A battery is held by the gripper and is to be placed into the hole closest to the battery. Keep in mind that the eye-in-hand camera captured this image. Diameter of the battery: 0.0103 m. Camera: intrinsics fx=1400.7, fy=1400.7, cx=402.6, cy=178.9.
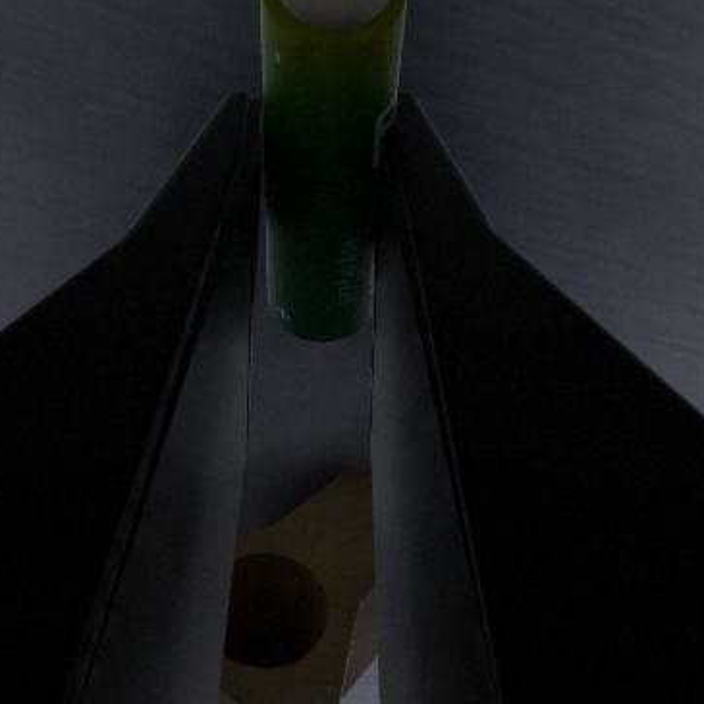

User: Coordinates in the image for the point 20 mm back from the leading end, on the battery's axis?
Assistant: (326, 184)

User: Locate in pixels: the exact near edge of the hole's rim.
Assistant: (258, 667)

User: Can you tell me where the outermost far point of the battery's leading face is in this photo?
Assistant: (326, 259)

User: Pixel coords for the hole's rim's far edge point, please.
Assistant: (272, 553)

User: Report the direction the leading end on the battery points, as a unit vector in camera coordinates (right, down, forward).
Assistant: [-0.07, 0.57, 0.82]

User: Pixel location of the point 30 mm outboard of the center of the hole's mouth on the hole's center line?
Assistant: (282, 453)

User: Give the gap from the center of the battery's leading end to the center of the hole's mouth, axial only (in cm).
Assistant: 4.54

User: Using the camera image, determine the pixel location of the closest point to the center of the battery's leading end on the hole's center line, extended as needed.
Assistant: (293, 355)

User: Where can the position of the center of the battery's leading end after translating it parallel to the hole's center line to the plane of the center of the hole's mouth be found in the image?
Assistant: (289, 559)

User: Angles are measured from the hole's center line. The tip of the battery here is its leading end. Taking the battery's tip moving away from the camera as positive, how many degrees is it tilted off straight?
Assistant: 12°

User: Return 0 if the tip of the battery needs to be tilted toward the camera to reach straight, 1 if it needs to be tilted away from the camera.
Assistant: 0

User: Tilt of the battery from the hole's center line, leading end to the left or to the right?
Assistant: right

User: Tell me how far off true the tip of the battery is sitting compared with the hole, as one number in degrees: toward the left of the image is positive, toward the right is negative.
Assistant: -3°

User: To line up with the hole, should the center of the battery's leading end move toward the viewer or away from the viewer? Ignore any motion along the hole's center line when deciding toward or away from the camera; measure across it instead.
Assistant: toward

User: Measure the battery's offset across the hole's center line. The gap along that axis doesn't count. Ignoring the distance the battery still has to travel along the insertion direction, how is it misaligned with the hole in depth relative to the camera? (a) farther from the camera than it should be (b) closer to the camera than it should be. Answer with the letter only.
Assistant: a
